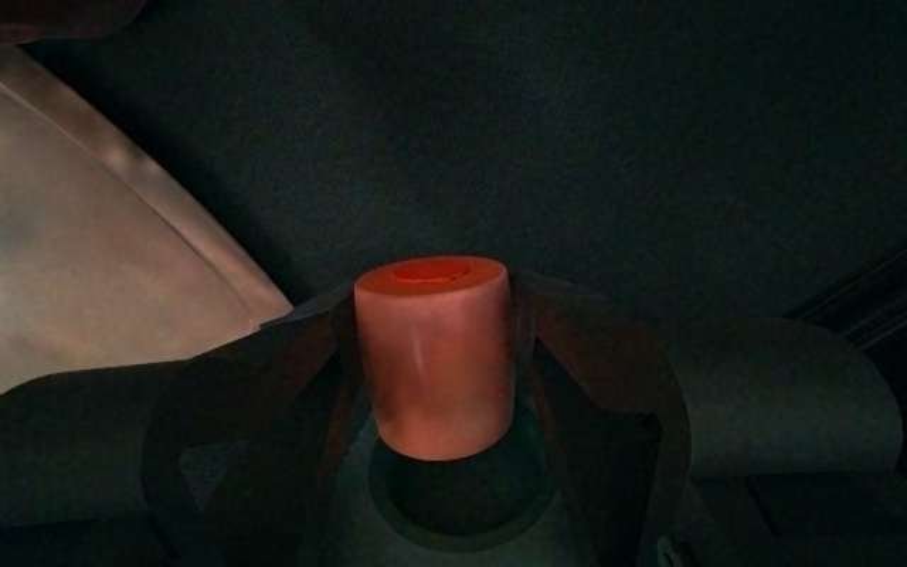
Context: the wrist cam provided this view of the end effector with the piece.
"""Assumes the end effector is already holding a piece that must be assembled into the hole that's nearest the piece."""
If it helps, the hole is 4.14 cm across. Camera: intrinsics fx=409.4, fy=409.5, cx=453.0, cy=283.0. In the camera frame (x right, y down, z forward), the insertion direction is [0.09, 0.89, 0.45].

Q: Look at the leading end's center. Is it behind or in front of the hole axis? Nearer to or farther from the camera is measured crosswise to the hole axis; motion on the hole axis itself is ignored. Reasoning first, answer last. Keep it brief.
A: Leading end at (445, 415), hole at (463, 454)
Gap along the axis ≈ 5.9 mm
Pushed straight in, it lands at (447, 431)
Its miss has a component of 25.7 px away from the viewer
Scale that way ≈ 2.99 px/mm
Offset = 25.7 / 2.99 = 8.6 mm
=> behind
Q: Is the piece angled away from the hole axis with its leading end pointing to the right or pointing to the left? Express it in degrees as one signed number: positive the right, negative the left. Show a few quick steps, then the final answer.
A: Leading end at (445, 415)
30 mm back along its center line: (434, 310)
If it were straight, that would be at (433, 320)
The difference has a component of 2.9 px to the right
At about 4.14 px/mm, that's 2.9 / 4.14 = 0.7 mm
Its rear end leans asin(0.7 / 30) = 1° that way, so its leading end points to the left
=> -1
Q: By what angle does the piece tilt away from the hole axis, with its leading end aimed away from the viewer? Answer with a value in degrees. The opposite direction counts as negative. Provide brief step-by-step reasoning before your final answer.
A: If it were straight, the piece would be seen about 46° from end-on
It's seen about 56° from end-on
Its rear end leans 56 - 46 = 10° away from the viewer, so its leading end points toward the viewer
=> -10
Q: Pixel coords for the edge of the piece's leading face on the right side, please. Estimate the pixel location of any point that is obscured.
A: (512, 407)
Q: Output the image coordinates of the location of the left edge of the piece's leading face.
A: (377, 423)
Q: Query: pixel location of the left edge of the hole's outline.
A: (382, 466)
